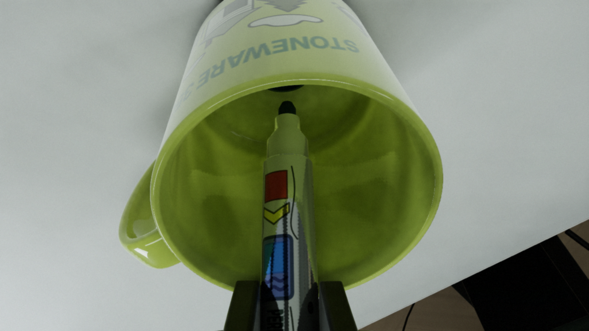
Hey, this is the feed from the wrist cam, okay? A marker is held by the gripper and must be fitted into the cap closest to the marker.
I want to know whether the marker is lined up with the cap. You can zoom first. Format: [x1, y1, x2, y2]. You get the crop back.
[210, 50, 380, 220]
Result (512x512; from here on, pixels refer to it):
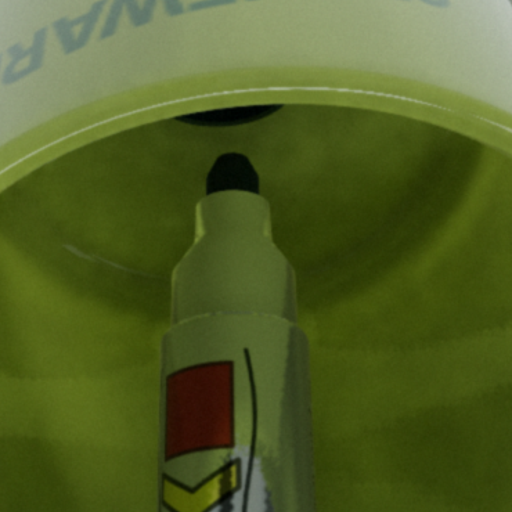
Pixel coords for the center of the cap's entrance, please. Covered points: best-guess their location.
(223, 92)
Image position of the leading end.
(232, 155)
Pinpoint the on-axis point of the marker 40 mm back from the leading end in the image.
(235, 469)
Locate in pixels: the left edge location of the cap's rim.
(163, 97)
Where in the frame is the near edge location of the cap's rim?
(221, 61)
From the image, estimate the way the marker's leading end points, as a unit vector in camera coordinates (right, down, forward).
[-0.02, -0.92, 0.39]
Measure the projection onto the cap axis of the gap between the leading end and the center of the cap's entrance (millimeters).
10.6 mm
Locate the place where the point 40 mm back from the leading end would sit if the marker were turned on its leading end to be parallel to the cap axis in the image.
(258, 474)
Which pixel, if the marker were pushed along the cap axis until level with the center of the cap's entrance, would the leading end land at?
(226, 78)
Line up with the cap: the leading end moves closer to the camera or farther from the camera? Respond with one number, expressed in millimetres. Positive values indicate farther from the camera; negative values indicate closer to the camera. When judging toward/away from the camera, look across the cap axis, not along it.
3.3
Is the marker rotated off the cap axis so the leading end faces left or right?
right
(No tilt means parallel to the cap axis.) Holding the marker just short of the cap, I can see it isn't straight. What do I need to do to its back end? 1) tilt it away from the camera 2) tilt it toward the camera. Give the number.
1
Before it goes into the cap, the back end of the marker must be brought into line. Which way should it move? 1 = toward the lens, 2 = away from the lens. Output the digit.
2
